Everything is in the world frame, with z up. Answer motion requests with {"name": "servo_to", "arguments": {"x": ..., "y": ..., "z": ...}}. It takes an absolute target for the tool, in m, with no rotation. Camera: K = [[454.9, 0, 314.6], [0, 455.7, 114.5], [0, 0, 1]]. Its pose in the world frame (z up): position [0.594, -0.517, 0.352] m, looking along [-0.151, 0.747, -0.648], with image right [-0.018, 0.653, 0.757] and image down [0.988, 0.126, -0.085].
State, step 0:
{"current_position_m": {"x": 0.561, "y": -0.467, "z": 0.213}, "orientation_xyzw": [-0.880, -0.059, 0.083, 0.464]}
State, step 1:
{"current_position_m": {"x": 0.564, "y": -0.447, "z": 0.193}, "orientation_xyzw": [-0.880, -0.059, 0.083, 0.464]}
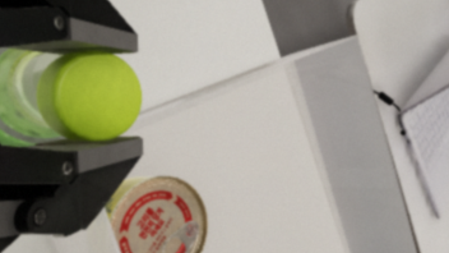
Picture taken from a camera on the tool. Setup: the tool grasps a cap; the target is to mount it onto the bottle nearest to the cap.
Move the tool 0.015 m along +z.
{"name": "servo_to", "arguments": {"x": 0.564, "y": -0.447, "z": 0.208}}
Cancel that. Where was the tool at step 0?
{"x": 0.561, "y": -0.467, "z": 0.213}
